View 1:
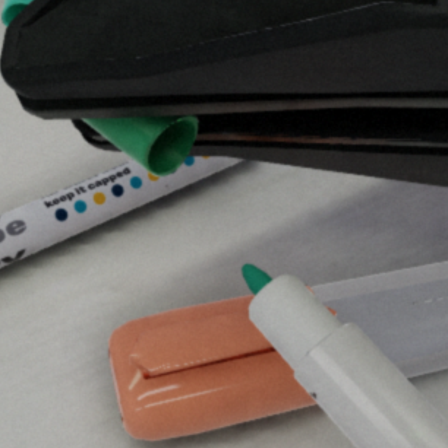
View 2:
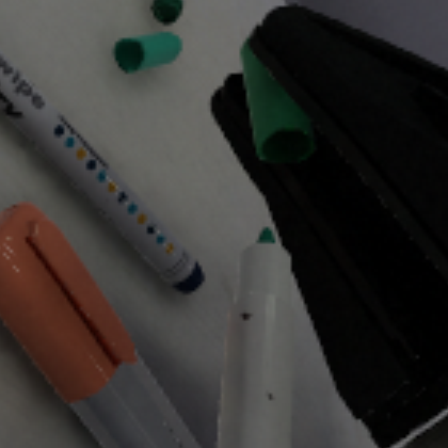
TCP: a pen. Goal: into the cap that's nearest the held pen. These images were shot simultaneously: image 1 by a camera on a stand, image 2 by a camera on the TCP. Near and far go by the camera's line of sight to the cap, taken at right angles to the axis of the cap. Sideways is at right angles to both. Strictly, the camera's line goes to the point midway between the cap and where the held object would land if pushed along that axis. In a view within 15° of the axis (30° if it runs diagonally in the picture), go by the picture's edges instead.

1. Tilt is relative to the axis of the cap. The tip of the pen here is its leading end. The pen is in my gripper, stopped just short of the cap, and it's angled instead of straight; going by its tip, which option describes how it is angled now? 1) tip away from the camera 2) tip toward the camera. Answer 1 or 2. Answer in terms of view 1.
2

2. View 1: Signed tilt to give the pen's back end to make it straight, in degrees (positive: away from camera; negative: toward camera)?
-5°

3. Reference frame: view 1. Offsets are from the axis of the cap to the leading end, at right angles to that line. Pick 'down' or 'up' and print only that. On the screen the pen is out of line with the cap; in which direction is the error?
down

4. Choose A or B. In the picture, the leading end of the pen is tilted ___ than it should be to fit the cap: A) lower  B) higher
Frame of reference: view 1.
B

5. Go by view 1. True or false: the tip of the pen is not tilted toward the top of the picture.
False
